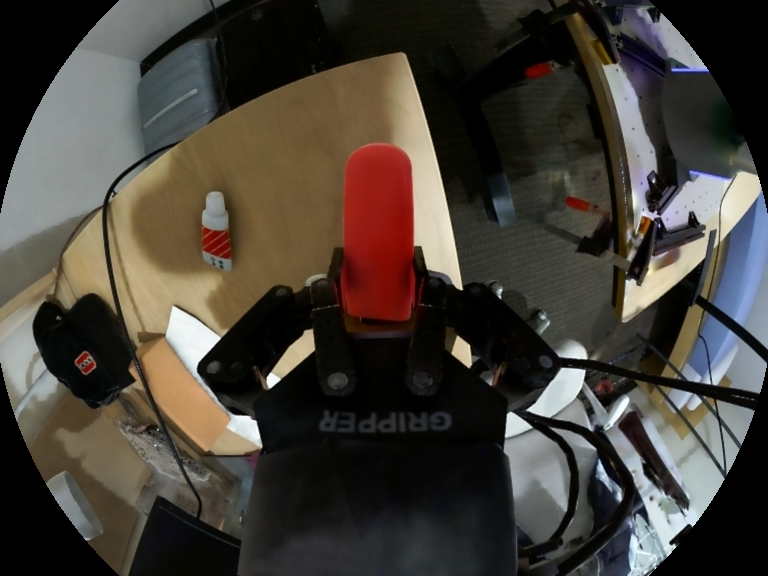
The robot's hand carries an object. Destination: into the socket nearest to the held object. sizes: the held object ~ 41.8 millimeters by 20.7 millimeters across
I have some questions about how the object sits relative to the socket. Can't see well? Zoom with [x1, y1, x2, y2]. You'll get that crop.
[260, 70, 530, 340]
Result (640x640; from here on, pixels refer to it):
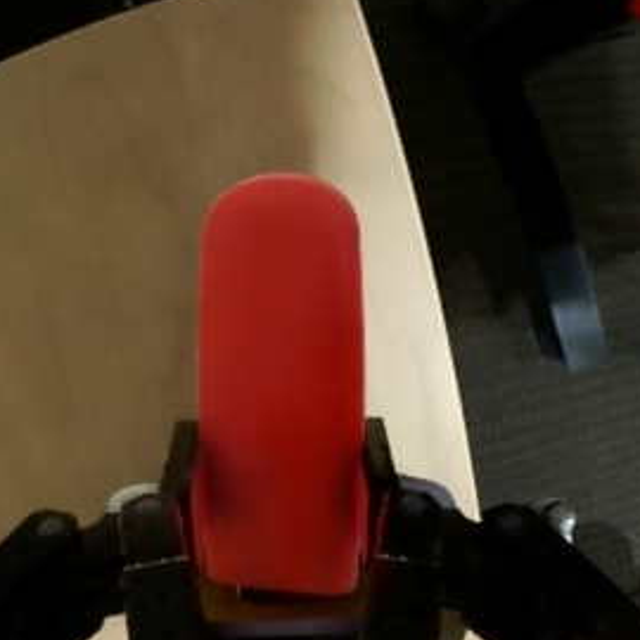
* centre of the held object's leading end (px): (284, 565)
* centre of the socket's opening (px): (314, 572)
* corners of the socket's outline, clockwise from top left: (237, 547), (383, 541), (396, 598), (236, 606)
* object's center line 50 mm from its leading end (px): (283, 408)
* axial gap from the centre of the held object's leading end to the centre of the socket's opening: 5.0 mm
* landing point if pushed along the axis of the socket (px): (284, 578)
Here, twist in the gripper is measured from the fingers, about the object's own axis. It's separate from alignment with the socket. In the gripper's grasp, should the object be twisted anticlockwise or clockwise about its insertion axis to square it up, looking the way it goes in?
Anticlockwise
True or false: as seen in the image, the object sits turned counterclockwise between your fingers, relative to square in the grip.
False
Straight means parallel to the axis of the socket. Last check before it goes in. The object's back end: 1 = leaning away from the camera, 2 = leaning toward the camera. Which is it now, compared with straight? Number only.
1
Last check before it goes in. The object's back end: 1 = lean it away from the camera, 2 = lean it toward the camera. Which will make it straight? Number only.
2
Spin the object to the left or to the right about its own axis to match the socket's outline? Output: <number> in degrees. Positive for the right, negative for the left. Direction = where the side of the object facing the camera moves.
11.4
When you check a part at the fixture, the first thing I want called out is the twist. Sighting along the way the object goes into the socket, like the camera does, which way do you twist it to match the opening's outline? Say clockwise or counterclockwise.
counterclockwise
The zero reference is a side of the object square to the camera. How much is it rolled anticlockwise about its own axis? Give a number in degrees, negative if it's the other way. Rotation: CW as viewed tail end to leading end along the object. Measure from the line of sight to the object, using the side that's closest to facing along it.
-8.9
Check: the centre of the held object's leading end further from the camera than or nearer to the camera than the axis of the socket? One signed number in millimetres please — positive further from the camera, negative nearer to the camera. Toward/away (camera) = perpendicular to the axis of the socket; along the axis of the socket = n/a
-2.4
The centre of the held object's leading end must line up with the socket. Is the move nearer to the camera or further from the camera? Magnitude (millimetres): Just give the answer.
further, 2.4 mm
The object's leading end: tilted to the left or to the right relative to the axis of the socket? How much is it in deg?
left, 0.1°
